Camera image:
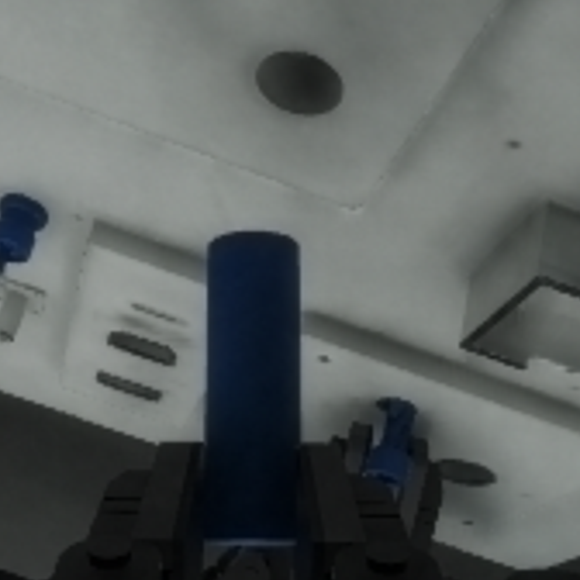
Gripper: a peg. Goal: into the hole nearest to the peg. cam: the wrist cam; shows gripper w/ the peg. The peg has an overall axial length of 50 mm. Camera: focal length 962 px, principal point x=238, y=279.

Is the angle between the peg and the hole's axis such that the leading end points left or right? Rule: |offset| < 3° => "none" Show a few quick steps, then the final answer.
Leading end at x=253, y=244
50 mm back along its center line: x=251, y=541
If it were straight, that would be at x=169, y=518
The difference has a component of 88.4 px right
At about 6.49 px/mm, that's 88.4 / 6.49 = 13.6 mm
Its tail end leans asin(13.6 / 50) = 16° that way, so its leading end points left
=> Left
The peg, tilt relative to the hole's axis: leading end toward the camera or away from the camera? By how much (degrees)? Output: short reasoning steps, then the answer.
If it were straight, the peg would be seen about 58° from end-on
It's seen about 71° from end-on
Its tail end leans 71 - 58 = 13° away from the camera, so its leading end points toward the camera
=> Toward, 13°
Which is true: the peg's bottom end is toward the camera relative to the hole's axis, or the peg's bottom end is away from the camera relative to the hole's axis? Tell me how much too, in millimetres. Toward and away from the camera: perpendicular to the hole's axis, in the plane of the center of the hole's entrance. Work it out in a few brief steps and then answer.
Leading end at x=253, y=244, hole at x=299, y=85
Gap along the axis ≈ 33.6 mm
Pushed straight in, it lands at x=297, y=101
Its miss has a component of 16.0 px away from the camera
Scale that way ≈ 3.52 px/mm
Offset = 16.0 / 3.52 = 4.5 mm
=> Away, 4.5 mm
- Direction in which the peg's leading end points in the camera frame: [0.01, -0.96, 0.28]
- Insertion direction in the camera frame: [0.26, -0.83, 0.49]
